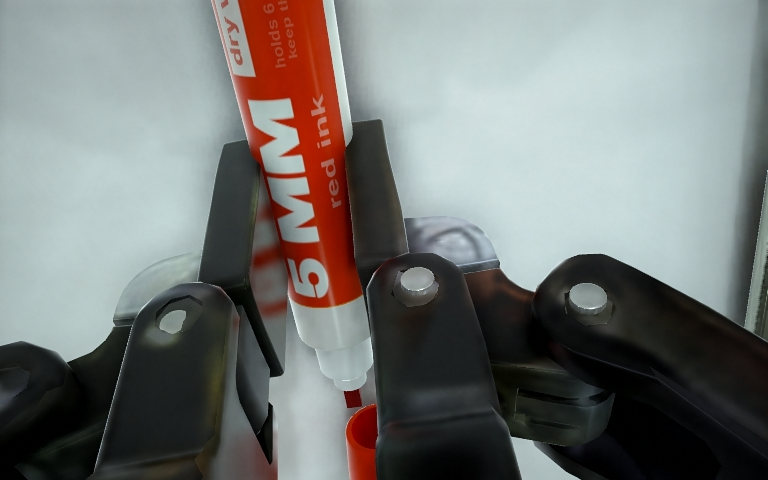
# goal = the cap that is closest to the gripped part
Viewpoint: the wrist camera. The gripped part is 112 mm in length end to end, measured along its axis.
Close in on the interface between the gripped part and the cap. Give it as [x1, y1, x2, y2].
[270, 250, 500, 480]
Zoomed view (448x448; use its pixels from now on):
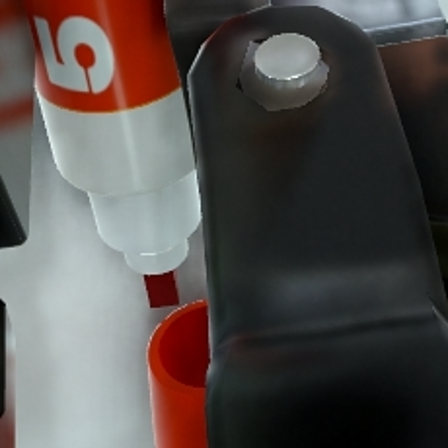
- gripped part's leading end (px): (164, 296)
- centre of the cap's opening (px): (211, 345)
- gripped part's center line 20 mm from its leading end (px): (135, 153)
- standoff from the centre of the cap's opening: 8.6 mm
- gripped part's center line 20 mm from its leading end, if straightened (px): (136, 154)
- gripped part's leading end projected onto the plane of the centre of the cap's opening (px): (175, 351)
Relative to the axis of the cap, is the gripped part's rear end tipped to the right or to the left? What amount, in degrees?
0 degrees
